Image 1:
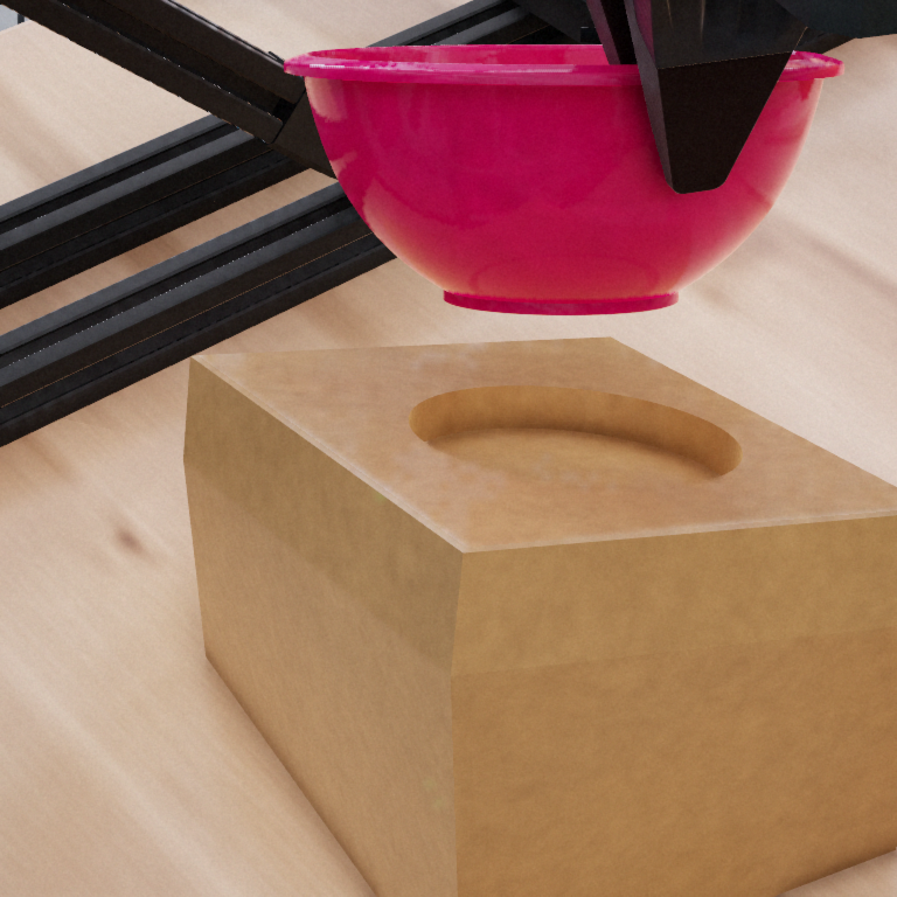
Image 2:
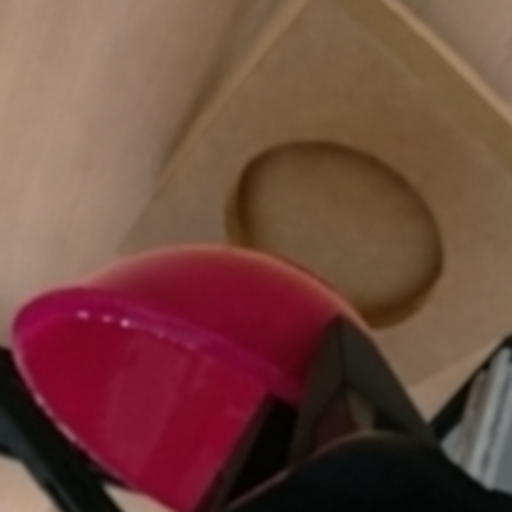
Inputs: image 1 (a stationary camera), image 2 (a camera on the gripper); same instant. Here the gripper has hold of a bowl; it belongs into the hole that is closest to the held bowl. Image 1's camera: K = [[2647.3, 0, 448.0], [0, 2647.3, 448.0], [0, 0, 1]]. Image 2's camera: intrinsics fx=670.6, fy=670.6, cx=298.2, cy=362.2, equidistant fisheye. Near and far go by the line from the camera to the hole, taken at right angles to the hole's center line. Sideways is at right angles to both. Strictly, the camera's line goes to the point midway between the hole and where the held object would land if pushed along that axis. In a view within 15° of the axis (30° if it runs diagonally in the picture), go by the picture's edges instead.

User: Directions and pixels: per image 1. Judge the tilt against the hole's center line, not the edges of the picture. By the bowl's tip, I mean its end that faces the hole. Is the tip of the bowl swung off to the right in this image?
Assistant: Yes.

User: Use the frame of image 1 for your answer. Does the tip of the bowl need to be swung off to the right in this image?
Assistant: No.

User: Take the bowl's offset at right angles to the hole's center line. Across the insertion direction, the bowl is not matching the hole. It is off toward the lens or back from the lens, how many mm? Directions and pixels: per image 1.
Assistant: Back from the lens, 7.7 mm.

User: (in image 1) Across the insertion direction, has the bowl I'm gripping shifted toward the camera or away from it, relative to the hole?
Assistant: It has shifted away from the camera.

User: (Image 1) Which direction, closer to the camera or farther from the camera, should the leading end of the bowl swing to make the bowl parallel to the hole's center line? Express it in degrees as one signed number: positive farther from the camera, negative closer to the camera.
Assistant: 6.2

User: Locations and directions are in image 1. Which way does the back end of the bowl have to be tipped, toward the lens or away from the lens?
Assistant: Toward the lens
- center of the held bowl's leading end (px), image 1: [560, 299]
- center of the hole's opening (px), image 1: [575, 434]
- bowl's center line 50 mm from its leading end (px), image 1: [562, 63]
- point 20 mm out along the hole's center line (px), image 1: [585, 343]
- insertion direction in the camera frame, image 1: [-0.09, 0.95, 0.30]
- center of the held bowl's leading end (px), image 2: [282, 316]
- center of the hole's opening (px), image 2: [329, 244]
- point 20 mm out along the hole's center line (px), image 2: [307, 283]
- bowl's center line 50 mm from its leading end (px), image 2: [200, 457]
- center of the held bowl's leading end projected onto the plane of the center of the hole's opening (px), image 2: [313, 262]
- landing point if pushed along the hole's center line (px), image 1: [547, 420]

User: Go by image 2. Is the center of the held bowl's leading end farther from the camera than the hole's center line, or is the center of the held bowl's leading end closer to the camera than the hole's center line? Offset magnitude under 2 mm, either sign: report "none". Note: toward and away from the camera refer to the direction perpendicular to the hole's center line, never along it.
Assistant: farther

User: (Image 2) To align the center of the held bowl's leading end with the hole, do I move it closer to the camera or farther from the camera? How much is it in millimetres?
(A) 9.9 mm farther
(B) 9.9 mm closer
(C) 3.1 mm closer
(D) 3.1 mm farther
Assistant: B
